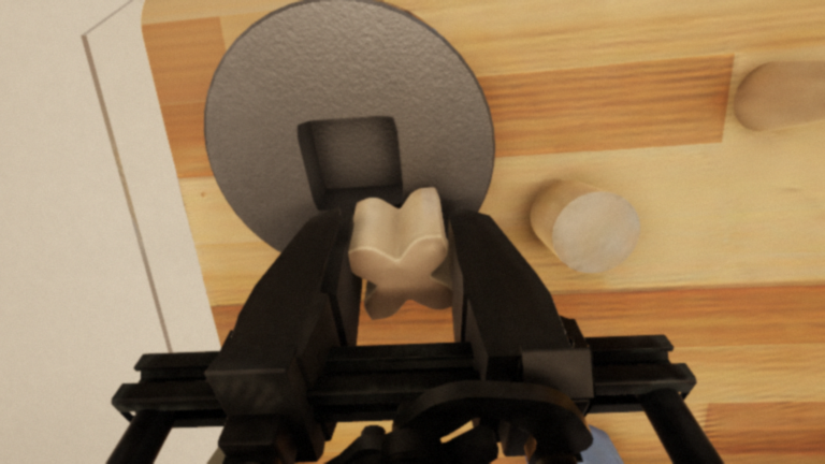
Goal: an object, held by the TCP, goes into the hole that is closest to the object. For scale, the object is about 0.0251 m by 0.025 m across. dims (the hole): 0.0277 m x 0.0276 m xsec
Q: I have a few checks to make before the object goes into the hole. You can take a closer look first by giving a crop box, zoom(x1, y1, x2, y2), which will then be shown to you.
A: zoom(190, 10, 510, 330)
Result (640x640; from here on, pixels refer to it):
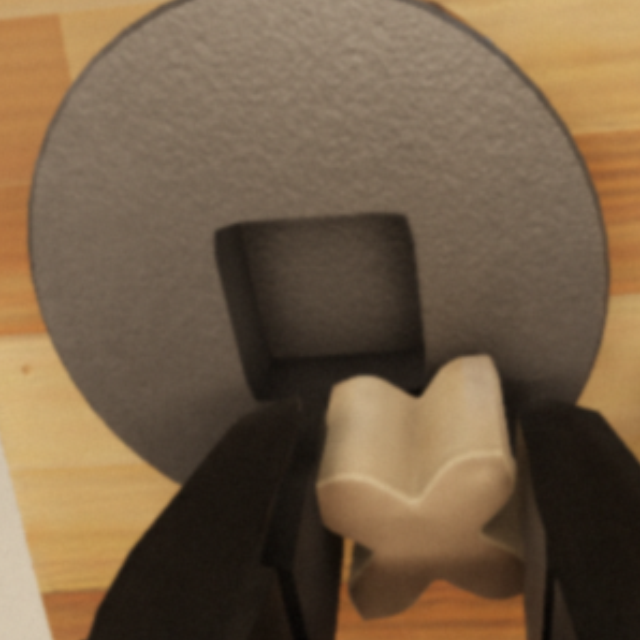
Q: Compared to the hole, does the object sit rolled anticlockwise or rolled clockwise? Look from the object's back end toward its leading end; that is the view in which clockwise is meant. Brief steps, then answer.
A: Across its leading end, its midline runs from (350, 446) to (507, 418)
Matched to the hole, that would run from (348, 438) to (508, 427)
So it's rolled about 8° anticlockwise
So: Anticlockwise
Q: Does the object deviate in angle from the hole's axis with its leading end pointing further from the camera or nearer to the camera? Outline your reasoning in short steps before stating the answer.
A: If it were straight, the object would be seen about 32° from end-on
It's seen about 33° from end-on
Its back end leans 33 - 32 = 1° further from the camera, so its leading end points nearer to the camera
So: Nearer
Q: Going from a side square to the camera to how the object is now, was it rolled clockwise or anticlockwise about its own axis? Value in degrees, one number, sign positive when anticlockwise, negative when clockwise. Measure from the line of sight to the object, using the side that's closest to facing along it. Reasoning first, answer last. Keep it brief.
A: Across its leading end, its midline runs from (350, 446) to (507, 418)
Square to the camera, that would run from (347, 432) to (508, 433)
So it's rolled about 13° anticlockwise
So: 13
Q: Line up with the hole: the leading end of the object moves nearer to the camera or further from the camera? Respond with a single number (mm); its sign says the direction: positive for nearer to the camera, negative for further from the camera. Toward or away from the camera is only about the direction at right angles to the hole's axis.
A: 16.5
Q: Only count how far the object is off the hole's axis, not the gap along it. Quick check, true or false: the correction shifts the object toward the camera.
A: True
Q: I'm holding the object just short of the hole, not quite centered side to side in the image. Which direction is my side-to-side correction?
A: Leftward.
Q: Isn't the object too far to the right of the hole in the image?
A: Yes
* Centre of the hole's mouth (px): (325, 313)
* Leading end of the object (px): (427, 433)
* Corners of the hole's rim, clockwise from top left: (206, 224), (412, 209), (428, 390), (250, 403)
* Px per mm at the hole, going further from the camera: 6.5
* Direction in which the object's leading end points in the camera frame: [-0.01, -0.56, 0.83]
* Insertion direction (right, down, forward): [-0.02, -0.54, 0.84]
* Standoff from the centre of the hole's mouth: 2.1 mm
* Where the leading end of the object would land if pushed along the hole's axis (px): (427, 425)
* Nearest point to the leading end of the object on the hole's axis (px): (323, 319)
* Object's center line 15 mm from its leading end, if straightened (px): (427, 489)
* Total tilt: 2°
